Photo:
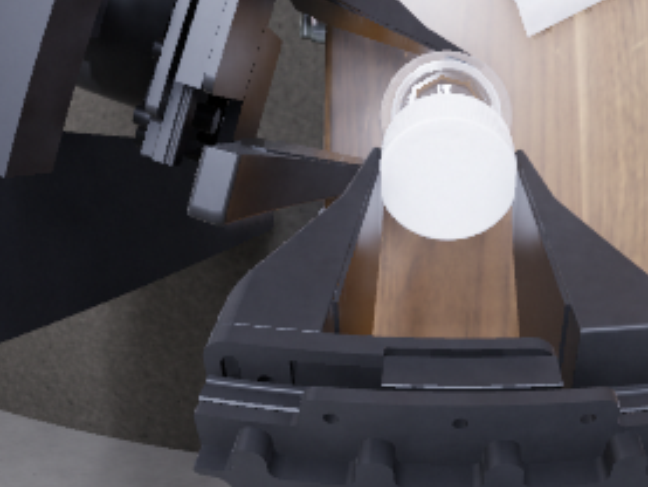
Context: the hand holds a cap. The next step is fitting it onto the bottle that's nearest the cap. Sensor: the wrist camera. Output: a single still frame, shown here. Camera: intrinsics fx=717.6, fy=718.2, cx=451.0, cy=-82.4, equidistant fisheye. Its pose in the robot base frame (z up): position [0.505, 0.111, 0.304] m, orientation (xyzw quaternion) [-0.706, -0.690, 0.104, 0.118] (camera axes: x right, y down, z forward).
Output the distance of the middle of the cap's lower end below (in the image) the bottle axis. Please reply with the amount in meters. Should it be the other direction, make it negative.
0.0129
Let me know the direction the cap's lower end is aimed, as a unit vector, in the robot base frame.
[-0.41, 0.01, -0.91]
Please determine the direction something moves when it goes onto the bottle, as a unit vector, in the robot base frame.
[0.00, 0.00, -1.00]
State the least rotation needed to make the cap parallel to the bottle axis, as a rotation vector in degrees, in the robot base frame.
[-1, -24, 0]
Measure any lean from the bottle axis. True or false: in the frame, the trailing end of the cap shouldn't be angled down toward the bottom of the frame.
True
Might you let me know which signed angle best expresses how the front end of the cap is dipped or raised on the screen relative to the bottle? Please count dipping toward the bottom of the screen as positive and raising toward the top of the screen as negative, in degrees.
-24°
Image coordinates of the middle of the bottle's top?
(446, 112)
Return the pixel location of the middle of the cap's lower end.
(447, 153)
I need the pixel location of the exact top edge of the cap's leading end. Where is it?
(447, 92)
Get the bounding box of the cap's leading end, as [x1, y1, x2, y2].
[382, 92, 512, 209]
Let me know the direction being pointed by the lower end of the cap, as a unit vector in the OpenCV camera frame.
[-0.01, -0.11, 0.99]
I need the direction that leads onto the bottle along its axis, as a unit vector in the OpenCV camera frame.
[-0.02, 0.31, 0.95]
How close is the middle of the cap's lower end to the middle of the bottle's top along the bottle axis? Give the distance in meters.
Unclear when looking along the axis: about 0.0080 to 0.0320 m. A side view would settle it.
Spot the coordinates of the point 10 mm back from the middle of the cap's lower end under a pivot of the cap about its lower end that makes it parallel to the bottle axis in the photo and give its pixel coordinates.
(448, 153)
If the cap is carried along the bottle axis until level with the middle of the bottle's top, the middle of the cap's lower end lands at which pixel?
(446, 152)
